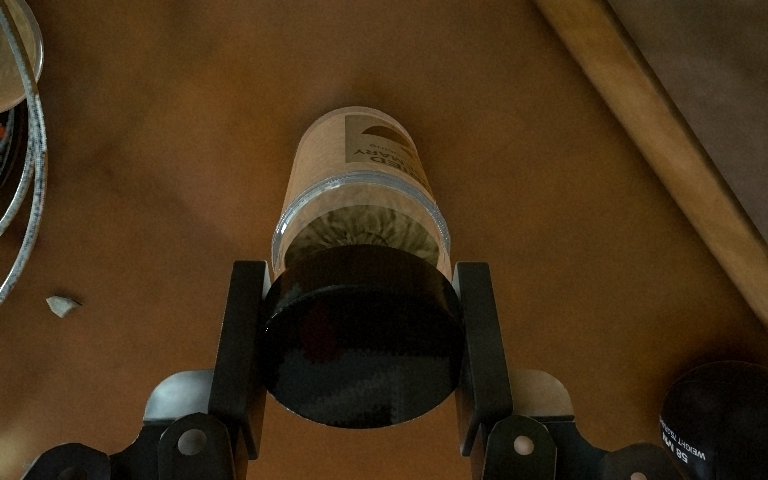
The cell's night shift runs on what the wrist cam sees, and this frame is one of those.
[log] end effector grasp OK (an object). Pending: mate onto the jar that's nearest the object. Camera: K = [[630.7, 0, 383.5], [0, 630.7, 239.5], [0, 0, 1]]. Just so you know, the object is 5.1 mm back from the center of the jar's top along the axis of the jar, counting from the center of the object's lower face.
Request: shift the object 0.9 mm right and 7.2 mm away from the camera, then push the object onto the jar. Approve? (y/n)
No. That move goes the wrong way. Tilt the object's rear end 12.7° toward the camera, pivoting on its leading end. Shift the object 0.9 mm right and 7.2 mm toward the camera. Then guide it straight on.
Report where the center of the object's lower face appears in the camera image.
[361, 322]
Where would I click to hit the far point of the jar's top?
[367, 357]
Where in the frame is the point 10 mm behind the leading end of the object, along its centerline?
[362, 355]
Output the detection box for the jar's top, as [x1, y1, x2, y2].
[275, 200, 451, 356]
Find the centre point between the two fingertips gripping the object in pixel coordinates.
[362, 280]
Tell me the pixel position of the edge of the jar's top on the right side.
[452, 277]
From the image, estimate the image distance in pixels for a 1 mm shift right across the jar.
4.4
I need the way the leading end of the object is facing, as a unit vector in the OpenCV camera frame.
[-0.03, -0.60, 0.80]
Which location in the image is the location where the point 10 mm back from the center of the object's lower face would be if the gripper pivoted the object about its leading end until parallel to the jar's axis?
[363, 347]
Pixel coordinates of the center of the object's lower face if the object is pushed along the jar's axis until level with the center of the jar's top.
[361, 310]
